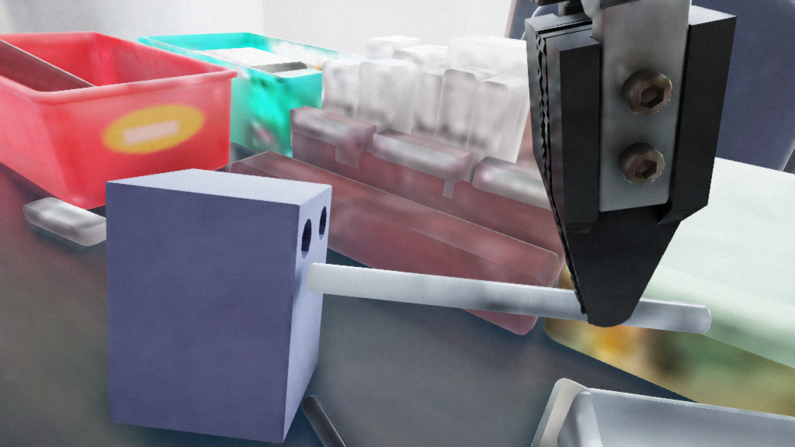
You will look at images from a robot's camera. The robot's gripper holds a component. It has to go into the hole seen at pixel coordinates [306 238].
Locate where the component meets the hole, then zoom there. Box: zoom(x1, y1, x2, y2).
zoom(220, 170, 430, 380)
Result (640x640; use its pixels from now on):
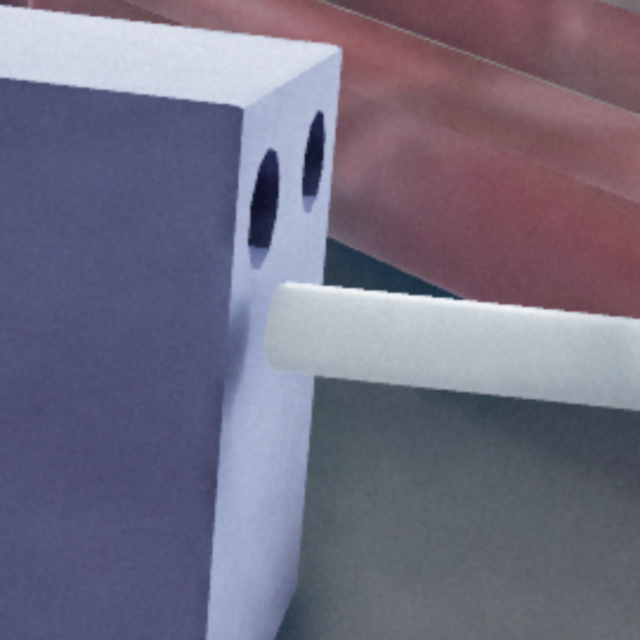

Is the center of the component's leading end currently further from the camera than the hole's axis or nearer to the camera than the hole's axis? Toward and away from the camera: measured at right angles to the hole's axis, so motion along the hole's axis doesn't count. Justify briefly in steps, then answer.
Leading end at (273, 325), hole at (264, 208)
Gap along the axis ≈ 2.3 mm
Pushed straight in, it lands at (241, 321)
Its miss has a component of 7.1 px nearer to the camera
Scale that way ≈ 2.99 px/mm
Offset = 7.1 / 2.99 = 2.4 mm
Answer: Nearer

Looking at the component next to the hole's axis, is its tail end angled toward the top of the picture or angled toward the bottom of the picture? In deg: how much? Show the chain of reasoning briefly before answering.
Leading end at (273, 325)
20 mm back along its center line: (552, 355)
If it were straight, that would be at (552, 359)
The difference has a component of 4.1 px toward the top of the picture
At about 14.23 px/mm, that's 4.1 / 14.23 = 0.3 mm
Its tail end leans asin(0.3 / 20) = 1° that way, so its leading end points toward the bottom of the picture
Answer: Up, 1°

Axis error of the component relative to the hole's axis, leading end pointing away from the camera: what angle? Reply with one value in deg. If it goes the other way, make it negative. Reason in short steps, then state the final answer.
If it were straight, the component would be seen about 79° from end-on
It's seen about 78° from end-on
Its tail end leans 79 - 78 = 1° nearer to the camera, so its leading end points further from the camera
Answer: 1
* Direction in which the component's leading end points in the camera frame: [-0.99, -0.10, 0.02]
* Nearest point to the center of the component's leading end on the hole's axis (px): (295, 212)
